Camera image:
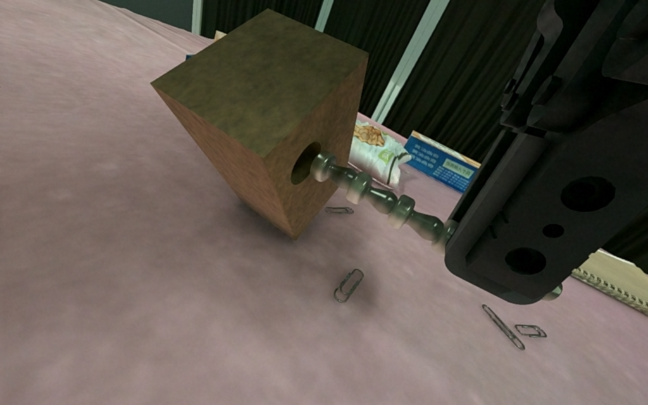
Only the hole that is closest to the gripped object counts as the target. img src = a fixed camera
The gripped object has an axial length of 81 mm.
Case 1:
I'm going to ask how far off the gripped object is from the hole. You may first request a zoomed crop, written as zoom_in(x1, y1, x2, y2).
zoom_in(270, 90, 450, 270)
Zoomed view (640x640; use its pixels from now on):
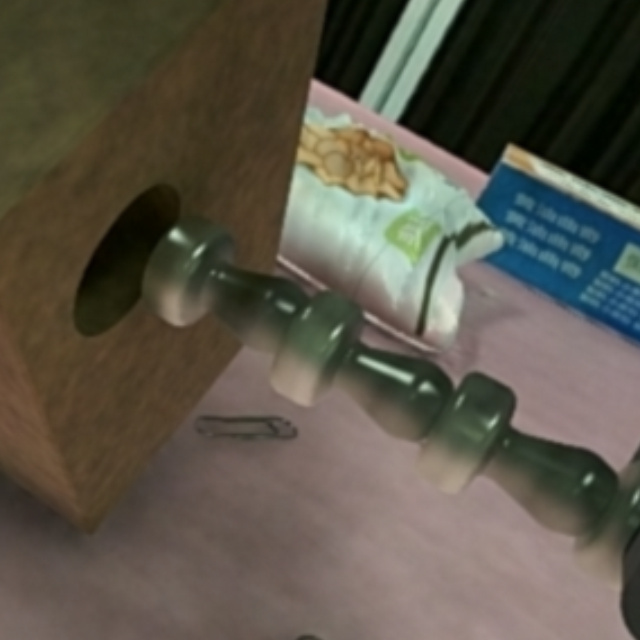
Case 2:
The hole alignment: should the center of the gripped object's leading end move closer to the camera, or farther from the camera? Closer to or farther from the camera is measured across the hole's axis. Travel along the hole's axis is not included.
Closer
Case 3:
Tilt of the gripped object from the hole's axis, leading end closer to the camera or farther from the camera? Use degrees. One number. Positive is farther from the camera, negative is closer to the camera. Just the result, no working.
2
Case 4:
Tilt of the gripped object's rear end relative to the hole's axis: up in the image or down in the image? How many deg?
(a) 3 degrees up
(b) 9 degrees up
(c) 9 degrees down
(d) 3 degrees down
a
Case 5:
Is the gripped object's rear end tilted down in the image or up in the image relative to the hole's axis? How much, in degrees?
Up, 3 degrees
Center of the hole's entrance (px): (129, 262)
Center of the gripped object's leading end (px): (169, 260)
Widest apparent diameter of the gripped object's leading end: 108 px
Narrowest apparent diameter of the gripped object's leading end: 41 px
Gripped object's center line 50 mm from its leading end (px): (623, 506)
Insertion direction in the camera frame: [-0.81, -0.54, 0.24]
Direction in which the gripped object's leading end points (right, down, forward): [-0.82, -0.49, 0.28]
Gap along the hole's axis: 1.8 mm
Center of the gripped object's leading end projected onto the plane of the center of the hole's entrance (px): (156, 252)
